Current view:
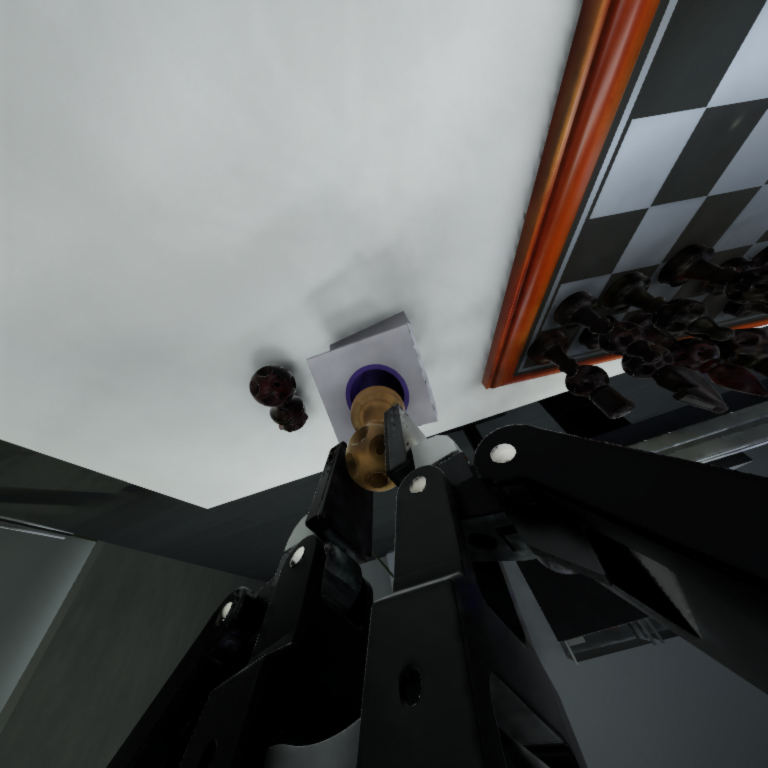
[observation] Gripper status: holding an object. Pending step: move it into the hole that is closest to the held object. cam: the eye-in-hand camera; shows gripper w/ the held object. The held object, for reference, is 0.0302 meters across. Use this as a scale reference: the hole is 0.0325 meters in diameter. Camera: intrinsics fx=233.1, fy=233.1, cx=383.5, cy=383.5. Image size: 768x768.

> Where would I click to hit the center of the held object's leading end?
(378, 410)
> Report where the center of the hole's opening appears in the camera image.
(376, 396)
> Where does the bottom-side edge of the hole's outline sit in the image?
(376, 422)
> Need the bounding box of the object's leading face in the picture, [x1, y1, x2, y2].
[351, 385, 404, 434]
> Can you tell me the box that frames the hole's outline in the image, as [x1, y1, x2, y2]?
[350, 369, 404, 422]
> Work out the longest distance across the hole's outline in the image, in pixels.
55
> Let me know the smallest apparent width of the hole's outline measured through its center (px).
52
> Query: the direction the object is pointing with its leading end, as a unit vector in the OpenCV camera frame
[0.00, -0.29, 0.96]
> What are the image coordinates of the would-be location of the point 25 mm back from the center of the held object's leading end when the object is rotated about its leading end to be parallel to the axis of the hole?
(367, 428)
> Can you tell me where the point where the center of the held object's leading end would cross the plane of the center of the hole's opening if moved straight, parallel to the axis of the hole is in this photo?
(380, 407)
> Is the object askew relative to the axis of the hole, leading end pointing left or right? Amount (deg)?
9 degrees left
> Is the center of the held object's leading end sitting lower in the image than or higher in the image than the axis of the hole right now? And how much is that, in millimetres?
6 mm lower
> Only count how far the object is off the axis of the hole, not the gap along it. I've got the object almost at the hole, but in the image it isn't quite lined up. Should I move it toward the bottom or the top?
top
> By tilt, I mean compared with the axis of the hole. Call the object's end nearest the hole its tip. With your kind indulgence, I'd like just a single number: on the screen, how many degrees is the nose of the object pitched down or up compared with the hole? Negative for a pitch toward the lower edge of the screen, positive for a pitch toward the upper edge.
+4°
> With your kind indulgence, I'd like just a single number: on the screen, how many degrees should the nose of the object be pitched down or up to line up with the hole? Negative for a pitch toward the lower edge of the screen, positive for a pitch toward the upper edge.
-4°
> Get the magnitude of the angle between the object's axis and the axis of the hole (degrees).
10
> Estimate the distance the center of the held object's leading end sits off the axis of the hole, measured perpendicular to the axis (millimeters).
7
